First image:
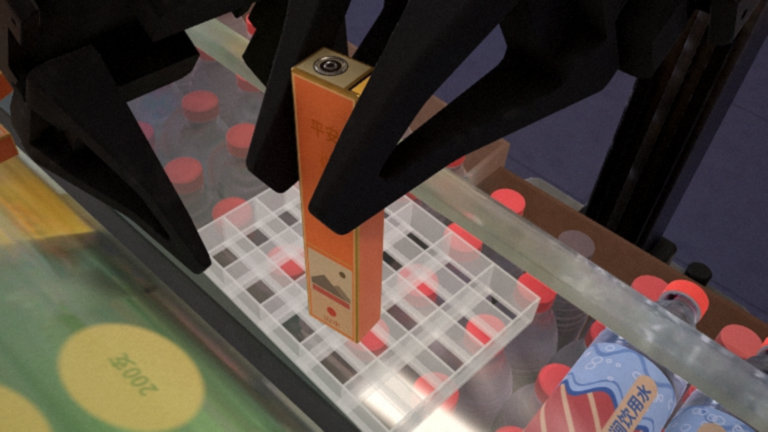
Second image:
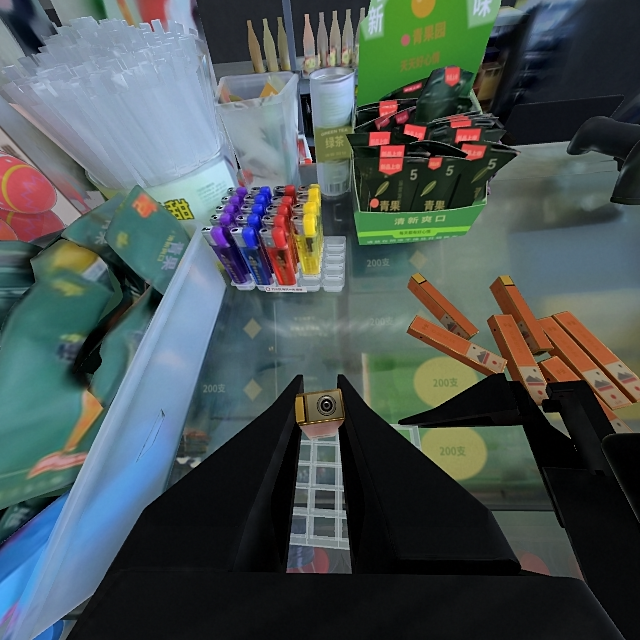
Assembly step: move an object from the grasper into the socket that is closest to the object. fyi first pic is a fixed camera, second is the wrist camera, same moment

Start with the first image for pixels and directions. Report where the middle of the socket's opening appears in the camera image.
(338, 351)
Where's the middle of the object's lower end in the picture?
(344, 317)
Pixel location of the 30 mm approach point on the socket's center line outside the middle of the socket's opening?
(340, 291)
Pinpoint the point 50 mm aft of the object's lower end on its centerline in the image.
(342, 184)
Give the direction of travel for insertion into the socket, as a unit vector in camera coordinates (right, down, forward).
[-0.07, 0.68, 0.73]
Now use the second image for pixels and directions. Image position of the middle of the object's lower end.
(321, 428)
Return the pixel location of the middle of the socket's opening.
(325, 432)
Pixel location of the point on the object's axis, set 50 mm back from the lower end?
(320, 418)
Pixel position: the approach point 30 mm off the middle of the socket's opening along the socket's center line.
(323, 427)
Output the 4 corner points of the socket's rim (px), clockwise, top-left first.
(314, 422), (337, 423), (338, 442), (313, 441)
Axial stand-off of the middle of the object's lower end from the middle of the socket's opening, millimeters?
20.1 mm
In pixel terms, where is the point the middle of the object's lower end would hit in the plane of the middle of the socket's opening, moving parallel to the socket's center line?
(323, 431)
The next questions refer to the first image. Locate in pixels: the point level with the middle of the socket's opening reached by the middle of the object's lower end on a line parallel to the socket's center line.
(342, 355)
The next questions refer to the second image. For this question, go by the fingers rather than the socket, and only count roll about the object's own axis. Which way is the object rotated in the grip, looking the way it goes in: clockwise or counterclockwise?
counterclockwise
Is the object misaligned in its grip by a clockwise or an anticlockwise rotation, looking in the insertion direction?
Anticlockwise
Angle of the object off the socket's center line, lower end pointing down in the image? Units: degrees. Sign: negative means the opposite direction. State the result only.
0
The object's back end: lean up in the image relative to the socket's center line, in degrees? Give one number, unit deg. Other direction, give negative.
0
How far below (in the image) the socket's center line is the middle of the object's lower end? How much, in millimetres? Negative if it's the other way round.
-0.2
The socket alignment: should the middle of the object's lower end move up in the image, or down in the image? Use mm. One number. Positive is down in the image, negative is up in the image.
+0.2
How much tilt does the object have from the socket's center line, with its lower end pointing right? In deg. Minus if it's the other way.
-4
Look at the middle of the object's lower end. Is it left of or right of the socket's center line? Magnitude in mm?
Left, 2.1 mm
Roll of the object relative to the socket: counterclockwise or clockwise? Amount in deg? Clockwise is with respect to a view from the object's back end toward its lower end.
Counterclockwise, 9°
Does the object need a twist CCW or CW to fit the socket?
It needs a 9° twist CW.
